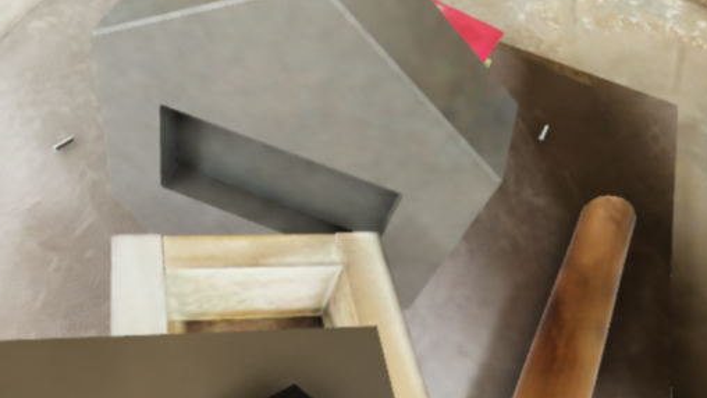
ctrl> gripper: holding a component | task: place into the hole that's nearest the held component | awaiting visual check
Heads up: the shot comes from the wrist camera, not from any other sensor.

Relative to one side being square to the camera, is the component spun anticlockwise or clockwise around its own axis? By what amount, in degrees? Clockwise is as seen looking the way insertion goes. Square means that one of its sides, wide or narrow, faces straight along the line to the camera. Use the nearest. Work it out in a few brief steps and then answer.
Across its leading end, its midline runs from (114, 270) to (362, 265)
Square to the camera, that would run from (119, 285) to (367, 250)
So it's rolled about 12° clockwise
Answer: clockwise, 12°
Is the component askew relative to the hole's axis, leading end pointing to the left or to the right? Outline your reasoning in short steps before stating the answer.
Leading end at (243, 267)
20 mm back along its center line: (250, 319)
If it were straight, that would be at (220, 316)
The difference has a component of 28.9 px to the right
At about 3.2 px/mm, that's 28.9 / 3.2 = 9.0 mm
Its back end leans asin(9.0 / 20) = 27° that way, so its leading end points to the left
Answer: left
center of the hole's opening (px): (269, 190)
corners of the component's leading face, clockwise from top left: (110, 233), (380, 230), (348, 295), (118, 302)
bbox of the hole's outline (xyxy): [159, 103, 404, 265]
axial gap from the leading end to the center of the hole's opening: 36.4 mm
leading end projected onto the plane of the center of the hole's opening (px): (279, 192)
